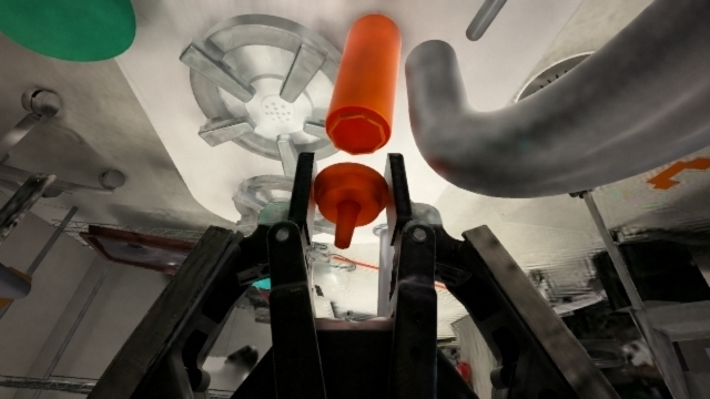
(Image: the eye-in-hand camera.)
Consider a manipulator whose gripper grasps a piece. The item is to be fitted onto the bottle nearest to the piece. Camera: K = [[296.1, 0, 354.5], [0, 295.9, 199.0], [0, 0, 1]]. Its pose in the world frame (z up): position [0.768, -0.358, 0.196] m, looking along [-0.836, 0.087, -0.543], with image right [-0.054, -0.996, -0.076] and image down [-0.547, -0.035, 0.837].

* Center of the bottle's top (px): (356, 137)
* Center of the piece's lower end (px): (351, 189)
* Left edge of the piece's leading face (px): (313, 186)
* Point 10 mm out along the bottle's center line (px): (355, 151)
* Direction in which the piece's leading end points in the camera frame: [0.05, -0.73, 0.68]
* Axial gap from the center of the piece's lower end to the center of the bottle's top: 31 mm
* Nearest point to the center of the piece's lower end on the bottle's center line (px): (351, 186)
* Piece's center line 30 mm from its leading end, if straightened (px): (345, 249)
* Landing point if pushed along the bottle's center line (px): (356, 140)
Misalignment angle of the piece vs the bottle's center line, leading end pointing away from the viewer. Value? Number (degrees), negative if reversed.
10
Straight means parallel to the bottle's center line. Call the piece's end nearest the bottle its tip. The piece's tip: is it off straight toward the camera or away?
Away, by 10°.
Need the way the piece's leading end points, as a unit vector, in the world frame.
[-0.17, 0.03, -0.99]
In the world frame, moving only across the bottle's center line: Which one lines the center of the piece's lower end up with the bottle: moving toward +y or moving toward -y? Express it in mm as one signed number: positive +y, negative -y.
0
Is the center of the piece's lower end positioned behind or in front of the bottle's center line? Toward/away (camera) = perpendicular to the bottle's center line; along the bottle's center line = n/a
Behind
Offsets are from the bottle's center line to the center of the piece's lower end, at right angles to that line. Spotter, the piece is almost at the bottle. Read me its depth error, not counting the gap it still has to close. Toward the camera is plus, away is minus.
-3 mm
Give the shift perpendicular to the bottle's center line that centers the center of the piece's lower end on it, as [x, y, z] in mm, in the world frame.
[2.6, -0.4, 0.0]
